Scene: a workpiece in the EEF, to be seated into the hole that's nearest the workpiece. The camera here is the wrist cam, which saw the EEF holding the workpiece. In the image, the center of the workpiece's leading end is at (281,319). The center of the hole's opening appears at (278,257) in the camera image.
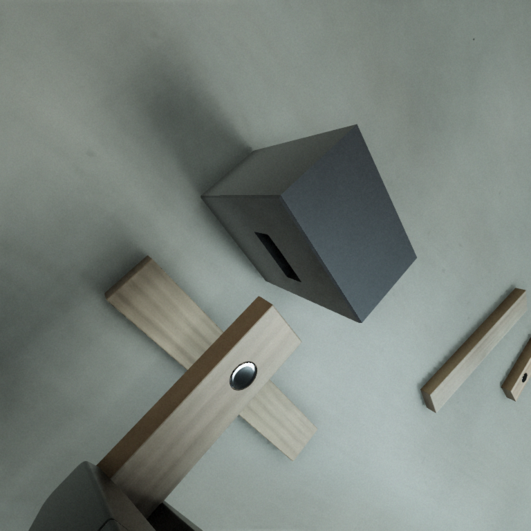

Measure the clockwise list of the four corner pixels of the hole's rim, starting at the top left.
(253,231), (268,234), (302,283), (286,276)
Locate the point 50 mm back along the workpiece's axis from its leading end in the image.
(137,477)
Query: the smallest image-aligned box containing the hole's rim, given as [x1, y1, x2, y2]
[253, 231, 302, 283]
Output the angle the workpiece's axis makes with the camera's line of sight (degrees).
80.9°
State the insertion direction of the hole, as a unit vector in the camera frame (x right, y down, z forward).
[0.69, -0.68, 0.25]
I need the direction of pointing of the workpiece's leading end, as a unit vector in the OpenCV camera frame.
[0.68, -0.69, 0.24]
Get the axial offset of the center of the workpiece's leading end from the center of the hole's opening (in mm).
13.5 mm
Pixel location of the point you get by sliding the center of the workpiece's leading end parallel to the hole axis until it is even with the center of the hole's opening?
(314,284)
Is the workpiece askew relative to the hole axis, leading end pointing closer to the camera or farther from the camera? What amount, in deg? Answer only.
Closer, 0.7°
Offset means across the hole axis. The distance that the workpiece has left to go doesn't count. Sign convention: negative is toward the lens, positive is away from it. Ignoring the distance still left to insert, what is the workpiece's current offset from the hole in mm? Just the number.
-5.3
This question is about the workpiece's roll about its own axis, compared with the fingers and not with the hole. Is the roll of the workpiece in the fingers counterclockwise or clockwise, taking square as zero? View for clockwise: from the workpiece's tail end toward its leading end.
Clockwise
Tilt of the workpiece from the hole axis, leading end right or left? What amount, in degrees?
Left, 0.7°
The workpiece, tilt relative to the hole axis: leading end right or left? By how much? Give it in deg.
Left, 0.7°
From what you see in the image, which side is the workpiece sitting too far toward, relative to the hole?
The right
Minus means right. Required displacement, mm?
12.6 mm
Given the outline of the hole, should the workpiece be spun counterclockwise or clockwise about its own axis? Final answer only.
Counterclockwise
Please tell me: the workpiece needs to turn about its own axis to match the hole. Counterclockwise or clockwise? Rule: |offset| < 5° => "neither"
Counterclockwise
